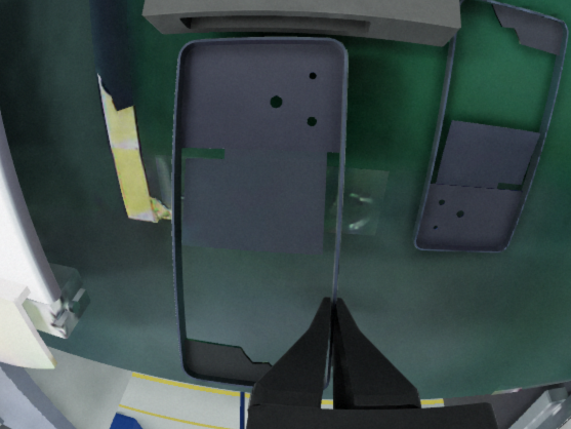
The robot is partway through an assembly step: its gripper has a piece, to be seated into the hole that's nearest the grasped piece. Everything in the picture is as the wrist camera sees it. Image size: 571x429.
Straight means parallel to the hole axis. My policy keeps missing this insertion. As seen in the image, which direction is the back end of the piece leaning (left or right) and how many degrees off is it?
Right, 1.8 degrees

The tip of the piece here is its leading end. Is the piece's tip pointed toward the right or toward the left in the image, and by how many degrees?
Toward the left, 1.8°

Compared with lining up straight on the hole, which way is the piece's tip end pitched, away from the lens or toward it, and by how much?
Toward the lens, 2.3°

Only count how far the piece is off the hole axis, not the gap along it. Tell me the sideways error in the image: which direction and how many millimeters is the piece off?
Left, 4 mm

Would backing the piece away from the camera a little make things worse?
Yes

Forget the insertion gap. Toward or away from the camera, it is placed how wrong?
Too far away from the camera

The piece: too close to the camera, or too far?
Too far
